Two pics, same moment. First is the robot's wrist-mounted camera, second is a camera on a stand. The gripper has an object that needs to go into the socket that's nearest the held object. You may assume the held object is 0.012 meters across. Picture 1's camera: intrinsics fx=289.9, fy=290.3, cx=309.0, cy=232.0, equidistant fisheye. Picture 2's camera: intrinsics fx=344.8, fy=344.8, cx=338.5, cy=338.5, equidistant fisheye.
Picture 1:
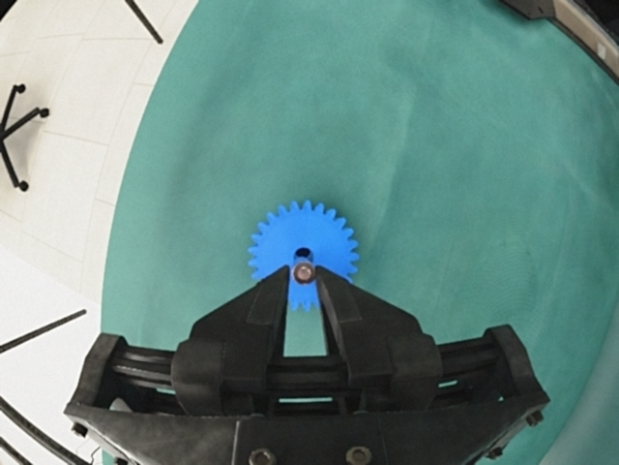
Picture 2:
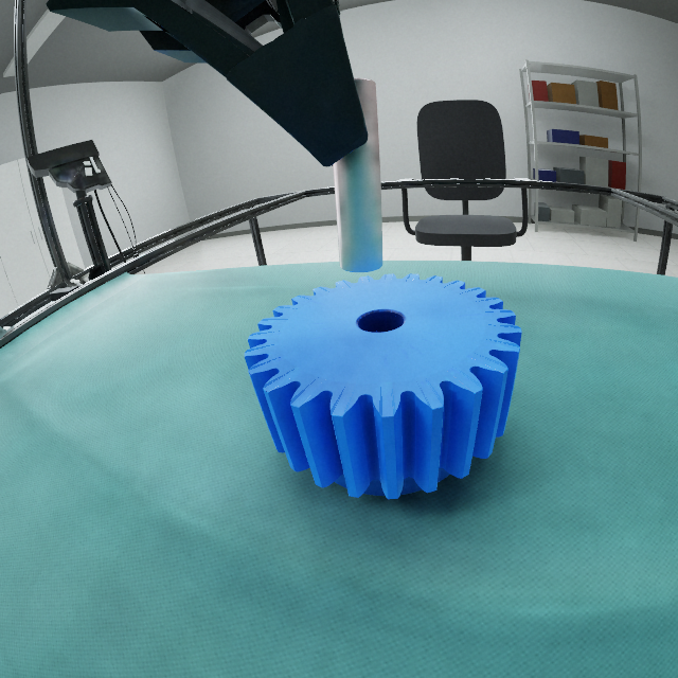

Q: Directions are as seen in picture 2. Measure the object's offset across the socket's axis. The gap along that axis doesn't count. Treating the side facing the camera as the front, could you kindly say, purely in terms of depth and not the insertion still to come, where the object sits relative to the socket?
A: Behind it

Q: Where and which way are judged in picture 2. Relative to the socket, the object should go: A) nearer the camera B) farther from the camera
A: A

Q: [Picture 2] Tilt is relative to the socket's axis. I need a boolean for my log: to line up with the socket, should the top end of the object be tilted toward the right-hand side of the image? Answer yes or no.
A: no

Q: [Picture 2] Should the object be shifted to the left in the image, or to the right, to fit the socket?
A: It should be shifted to the right.
